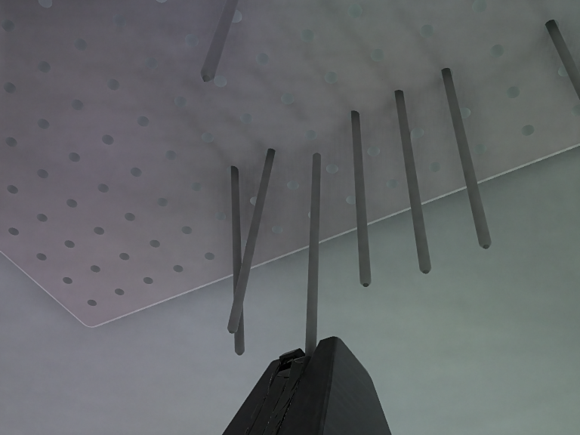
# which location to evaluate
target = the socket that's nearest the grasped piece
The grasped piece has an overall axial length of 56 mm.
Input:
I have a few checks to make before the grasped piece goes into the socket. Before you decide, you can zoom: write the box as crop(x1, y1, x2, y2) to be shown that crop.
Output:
crop(240, 100, 400, 260)
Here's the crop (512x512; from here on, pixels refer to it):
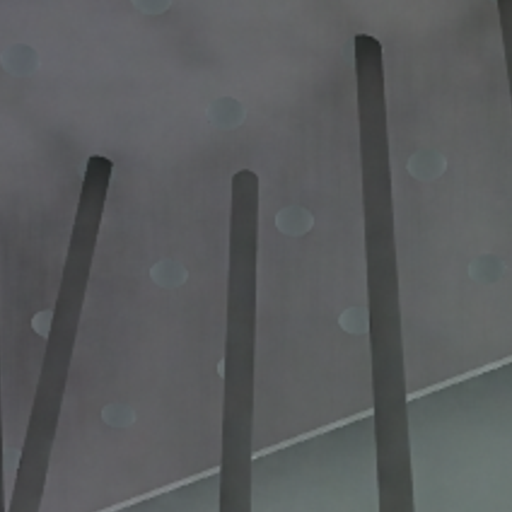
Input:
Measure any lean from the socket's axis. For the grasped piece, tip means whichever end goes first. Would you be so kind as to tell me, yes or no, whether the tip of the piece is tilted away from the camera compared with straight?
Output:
No
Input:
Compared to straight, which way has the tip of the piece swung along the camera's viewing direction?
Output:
Toward the camera
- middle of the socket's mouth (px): [226, 113]
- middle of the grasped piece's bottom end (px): [245, 175]
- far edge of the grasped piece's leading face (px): [244, 185]
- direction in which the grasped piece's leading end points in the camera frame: [0.05, -0.70, 0.72]
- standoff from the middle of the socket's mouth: 6.8 mm
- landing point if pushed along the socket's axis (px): [249, 113]
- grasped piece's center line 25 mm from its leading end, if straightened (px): [227, 448]
